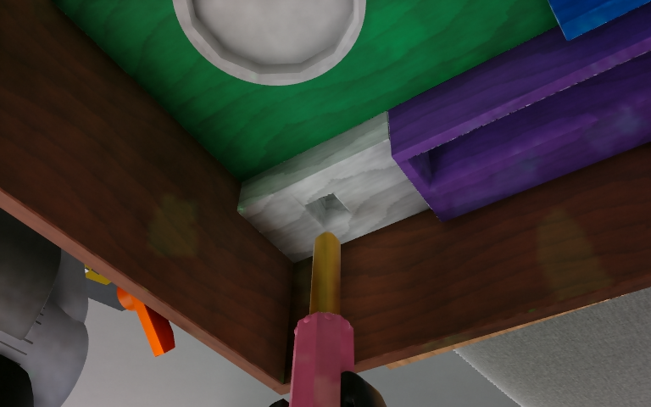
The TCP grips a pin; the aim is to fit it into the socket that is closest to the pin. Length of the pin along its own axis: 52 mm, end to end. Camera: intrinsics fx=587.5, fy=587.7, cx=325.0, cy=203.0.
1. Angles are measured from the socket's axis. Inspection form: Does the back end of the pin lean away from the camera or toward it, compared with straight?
The back end leans 9° toward the camera.
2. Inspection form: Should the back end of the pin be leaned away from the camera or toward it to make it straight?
The back end should be leaned 9° away from the camera.
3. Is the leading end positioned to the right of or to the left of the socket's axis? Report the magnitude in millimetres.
Left, 0.1 mm
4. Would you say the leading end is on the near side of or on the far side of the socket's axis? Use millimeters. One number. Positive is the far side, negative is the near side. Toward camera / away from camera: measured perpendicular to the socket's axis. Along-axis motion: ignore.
-0.3
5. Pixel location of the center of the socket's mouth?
(328, 210)
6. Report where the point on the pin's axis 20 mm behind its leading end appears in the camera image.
(325, 297)
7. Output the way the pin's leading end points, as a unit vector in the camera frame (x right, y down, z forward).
[0.02, -0.60, 0.80]
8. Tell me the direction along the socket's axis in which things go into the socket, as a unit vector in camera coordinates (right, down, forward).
[0.03, -0.72, 0.70]
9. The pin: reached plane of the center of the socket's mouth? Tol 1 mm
No
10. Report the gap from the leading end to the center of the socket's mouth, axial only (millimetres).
8.9 mm
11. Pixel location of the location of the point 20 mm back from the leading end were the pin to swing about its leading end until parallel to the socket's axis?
(324, 306)
